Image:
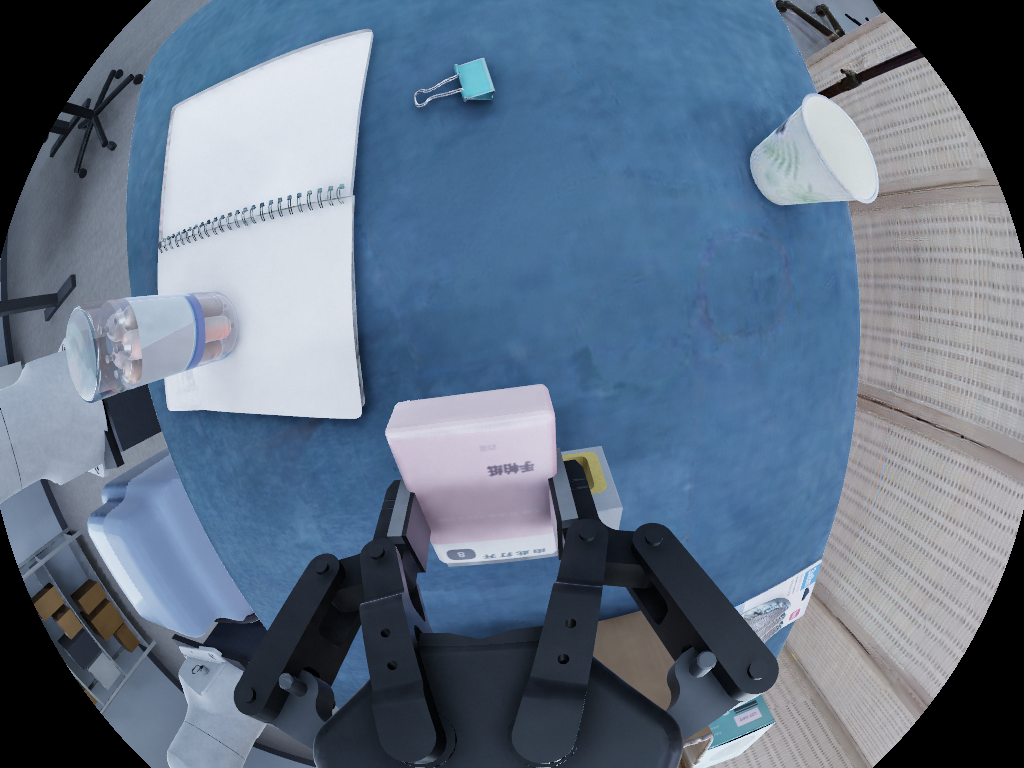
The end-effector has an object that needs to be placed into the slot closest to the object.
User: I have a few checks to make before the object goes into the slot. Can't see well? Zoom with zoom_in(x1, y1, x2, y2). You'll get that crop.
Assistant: zoom_in(310, 360, 710, 760)
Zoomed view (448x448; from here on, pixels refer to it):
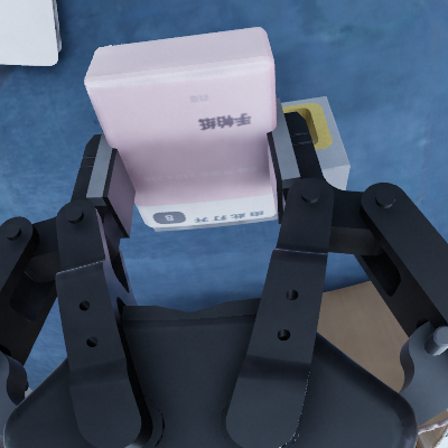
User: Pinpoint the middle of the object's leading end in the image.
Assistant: (211,204)
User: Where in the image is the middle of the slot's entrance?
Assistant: (256,133)
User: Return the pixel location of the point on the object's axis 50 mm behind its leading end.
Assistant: (189,114)
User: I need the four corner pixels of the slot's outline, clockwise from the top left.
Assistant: (196,121), (309,106), (320,144), (197,161)
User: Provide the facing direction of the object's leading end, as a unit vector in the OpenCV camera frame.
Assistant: [0.12, 0.86, 0.49]
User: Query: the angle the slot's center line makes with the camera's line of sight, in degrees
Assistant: 40 degrees
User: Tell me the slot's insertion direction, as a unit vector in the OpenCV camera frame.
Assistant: [0.11, 0.82, 0.57]
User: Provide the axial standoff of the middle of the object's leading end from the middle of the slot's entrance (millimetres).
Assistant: 1.2 mm
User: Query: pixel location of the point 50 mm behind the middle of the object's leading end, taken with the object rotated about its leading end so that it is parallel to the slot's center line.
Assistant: (189,124)
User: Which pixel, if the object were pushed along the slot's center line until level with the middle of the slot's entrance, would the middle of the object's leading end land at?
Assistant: (211,206)
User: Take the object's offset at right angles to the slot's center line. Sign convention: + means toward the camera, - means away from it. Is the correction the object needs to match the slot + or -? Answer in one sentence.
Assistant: The correction is -.
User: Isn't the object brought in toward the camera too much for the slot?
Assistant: Yes
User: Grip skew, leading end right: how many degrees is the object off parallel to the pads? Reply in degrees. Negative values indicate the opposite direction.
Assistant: 0
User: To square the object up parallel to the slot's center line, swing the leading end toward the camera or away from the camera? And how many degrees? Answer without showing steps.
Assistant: Away, 5 degrees
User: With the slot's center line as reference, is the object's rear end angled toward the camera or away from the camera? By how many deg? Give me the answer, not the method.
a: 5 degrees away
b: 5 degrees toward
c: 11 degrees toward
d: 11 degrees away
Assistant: a
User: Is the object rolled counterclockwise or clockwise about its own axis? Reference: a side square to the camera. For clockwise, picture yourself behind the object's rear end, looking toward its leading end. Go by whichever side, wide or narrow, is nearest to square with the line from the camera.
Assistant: Clockwise
